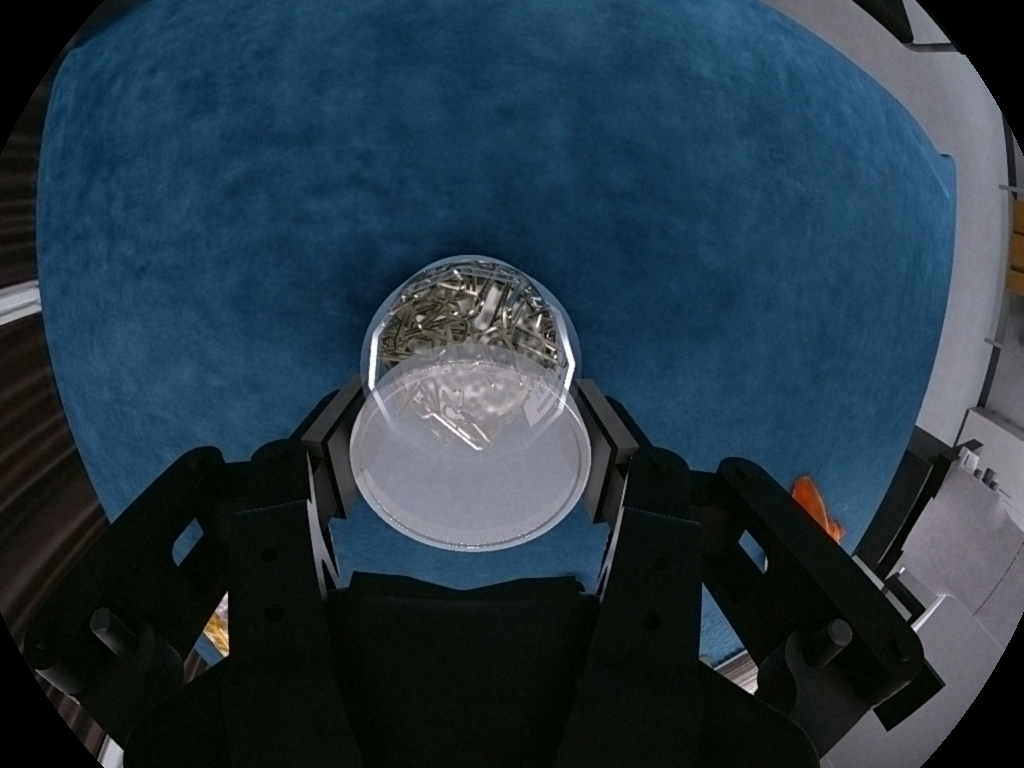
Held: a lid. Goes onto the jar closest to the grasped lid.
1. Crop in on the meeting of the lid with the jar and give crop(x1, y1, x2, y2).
crop(280, 160, 720, 600)
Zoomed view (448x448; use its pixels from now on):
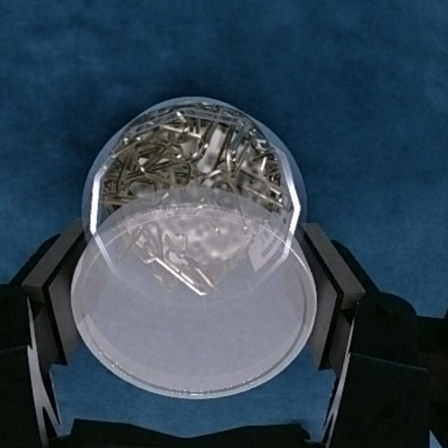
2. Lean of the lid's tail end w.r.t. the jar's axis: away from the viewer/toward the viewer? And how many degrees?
away, 4.2°
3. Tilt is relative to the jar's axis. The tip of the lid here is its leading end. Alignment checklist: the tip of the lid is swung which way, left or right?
right
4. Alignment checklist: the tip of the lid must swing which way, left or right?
left
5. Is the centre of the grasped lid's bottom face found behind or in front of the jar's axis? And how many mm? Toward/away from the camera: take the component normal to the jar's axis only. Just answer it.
behind, 18.9 mm
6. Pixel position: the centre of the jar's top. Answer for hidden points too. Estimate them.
(195, 218)
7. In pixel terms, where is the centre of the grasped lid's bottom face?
(193, 297)
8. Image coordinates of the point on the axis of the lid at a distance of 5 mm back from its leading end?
(193, 309)
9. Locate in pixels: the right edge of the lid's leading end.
(308, 292)
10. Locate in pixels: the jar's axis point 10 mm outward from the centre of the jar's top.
(196, 234)
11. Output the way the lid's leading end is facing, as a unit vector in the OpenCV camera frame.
[-0.06, -0.43, 0.90]
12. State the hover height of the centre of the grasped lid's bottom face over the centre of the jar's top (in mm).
4.4 mm
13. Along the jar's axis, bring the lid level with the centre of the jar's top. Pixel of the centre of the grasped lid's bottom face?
(193, 288)
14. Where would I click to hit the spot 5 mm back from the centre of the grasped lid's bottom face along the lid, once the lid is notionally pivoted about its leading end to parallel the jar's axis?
(194, 308)
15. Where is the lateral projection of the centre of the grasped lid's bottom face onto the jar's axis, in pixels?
(195, 225)
